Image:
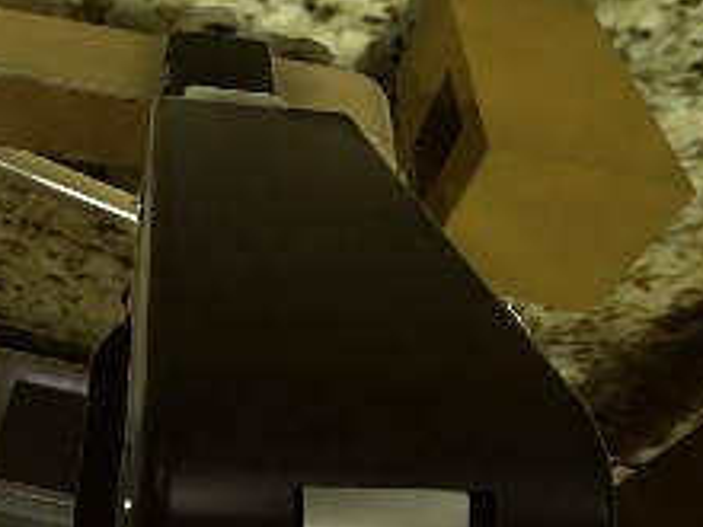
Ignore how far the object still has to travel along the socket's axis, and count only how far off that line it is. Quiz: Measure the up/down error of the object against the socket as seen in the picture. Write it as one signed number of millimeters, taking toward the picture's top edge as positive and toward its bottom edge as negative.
-3.7 mm

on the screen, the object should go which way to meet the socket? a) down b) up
b

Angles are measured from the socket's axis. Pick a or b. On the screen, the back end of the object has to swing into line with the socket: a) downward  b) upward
b

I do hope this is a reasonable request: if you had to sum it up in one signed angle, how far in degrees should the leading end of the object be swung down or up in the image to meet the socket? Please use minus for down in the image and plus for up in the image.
-2°

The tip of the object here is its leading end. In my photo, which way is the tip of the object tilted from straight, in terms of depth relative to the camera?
Away from the camera
